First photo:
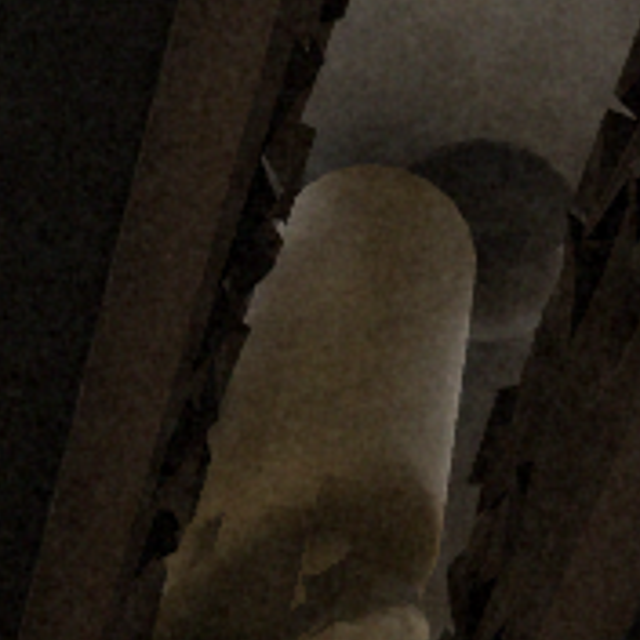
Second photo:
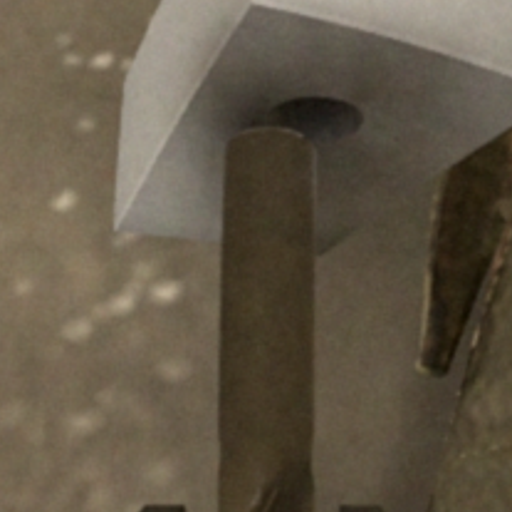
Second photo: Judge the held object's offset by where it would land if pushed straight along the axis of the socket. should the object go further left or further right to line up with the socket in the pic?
further right

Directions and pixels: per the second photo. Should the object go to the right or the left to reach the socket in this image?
The right

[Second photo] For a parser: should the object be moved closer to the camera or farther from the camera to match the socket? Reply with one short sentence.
It should be moved closer to the camera.

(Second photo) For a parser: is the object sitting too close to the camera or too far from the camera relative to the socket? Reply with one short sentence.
It is too far from the camera.
